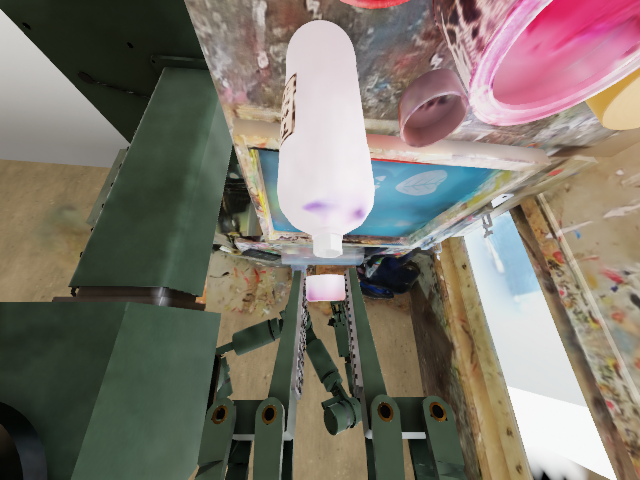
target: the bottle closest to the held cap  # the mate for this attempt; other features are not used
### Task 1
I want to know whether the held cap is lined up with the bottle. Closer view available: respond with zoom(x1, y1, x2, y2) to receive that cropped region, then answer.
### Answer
zoom(280, 230, 380, 330)
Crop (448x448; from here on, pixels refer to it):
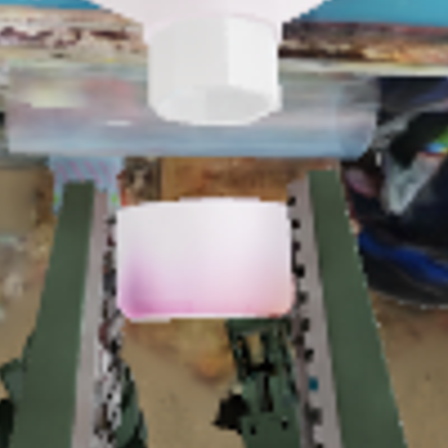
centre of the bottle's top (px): [215, 106]
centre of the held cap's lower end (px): [202, 212]
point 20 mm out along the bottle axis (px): [217, 222]
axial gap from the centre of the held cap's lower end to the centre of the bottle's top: 19.3 mm
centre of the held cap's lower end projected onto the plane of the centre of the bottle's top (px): [200, 96]
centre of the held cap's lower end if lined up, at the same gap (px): [217, 218]
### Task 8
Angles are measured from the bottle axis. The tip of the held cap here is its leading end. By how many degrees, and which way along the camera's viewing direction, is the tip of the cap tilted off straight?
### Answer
4° toward the camera
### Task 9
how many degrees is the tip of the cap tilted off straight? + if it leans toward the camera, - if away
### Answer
+4°
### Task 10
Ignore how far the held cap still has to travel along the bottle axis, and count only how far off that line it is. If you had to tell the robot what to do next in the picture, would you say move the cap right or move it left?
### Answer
I'd say move it right.
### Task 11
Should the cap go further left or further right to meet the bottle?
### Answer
right
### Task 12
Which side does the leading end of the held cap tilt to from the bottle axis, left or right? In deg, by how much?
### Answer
1° left
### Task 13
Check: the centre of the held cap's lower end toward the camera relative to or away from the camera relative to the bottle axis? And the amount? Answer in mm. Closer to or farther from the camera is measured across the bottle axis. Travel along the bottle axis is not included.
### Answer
Can't tell exactly from this view: somewhere between 8.0 mm toward and 3.0 mm away. A closer look or another angle would help.
